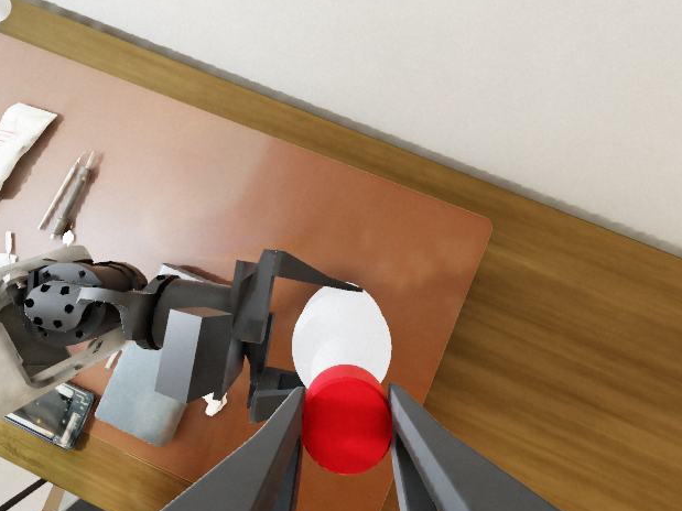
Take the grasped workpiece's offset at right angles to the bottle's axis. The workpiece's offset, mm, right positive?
2 mm
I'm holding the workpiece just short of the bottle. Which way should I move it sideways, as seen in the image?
Left.
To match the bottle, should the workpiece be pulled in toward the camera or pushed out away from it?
Pushed out
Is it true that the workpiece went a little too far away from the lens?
No
